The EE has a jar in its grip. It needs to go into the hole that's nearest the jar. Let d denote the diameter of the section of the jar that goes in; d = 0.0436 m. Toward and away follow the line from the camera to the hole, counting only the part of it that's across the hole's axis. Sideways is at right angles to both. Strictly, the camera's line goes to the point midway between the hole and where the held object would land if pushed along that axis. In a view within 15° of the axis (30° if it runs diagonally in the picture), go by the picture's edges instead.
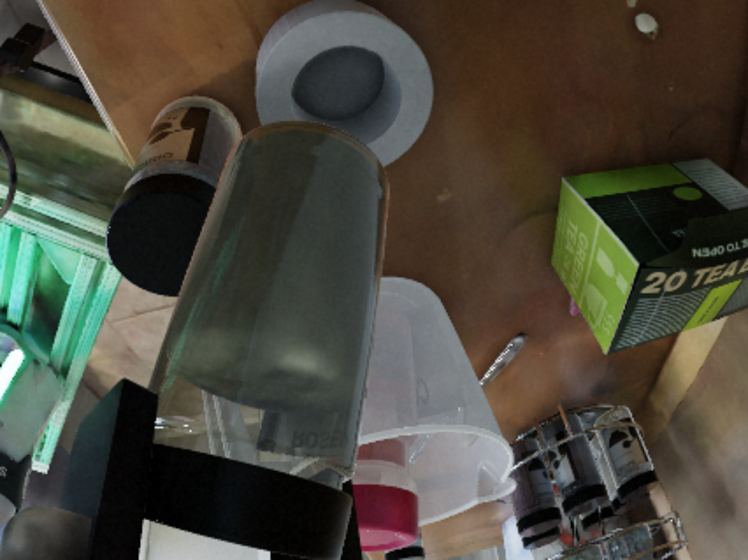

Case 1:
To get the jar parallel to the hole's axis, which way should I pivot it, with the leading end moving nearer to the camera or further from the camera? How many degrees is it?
12° further

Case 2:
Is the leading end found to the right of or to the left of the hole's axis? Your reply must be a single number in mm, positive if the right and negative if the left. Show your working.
Leading end at (307, 179), hole at (347, 99)
Gap along the axis ≈ 68.3 mm
Pushed straight in, it lands at (291, 93)
Its miss has a component of 51.0 px to the left
Scale that way ≈ 2.54 px/mm
Offset = 51.0 / 2.54 = 20.1 mm
Final answer: -20.1

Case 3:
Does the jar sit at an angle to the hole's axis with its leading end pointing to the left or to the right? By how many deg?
18° right

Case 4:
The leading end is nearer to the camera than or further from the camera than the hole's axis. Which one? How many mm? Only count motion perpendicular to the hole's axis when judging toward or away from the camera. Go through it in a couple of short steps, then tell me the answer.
Leading end at (307, 179), hole at (347, 99)
Gap along the axis ≈ 68.3 mm
Pushed straight in, it lands at (291, 93)
Its miss has a component of 22.3 px nearer to the camera
Scale that way ≈ 2.35 px/mm
Offset = 22.3 / 2.35 = 9.5 mm
Final answer: 9.5 mm nearer

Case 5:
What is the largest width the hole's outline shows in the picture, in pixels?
111

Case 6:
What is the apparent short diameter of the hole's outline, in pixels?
102

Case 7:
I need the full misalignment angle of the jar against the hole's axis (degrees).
21
